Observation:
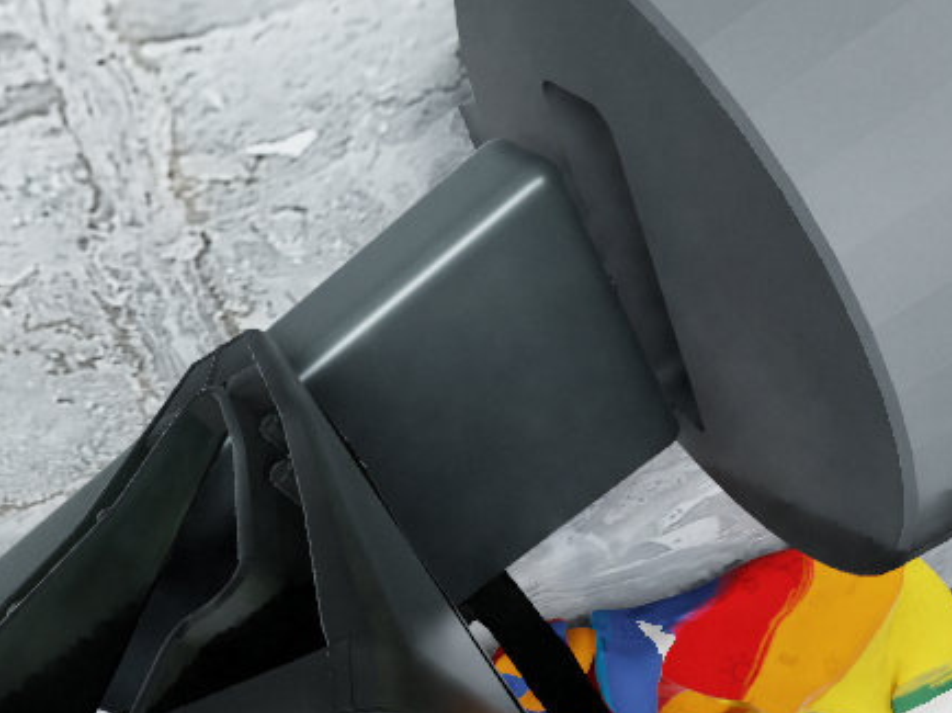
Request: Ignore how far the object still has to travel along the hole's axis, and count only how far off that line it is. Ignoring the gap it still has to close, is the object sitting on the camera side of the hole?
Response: No
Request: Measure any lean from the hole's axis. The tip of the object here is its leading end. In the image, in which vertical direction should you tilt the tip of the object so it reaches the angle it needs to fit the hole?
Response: Down
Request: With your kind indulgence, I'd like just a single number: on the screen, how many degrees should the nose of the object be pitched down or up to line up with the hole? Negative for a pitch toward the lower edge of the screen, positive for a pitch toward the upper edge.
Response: -5°
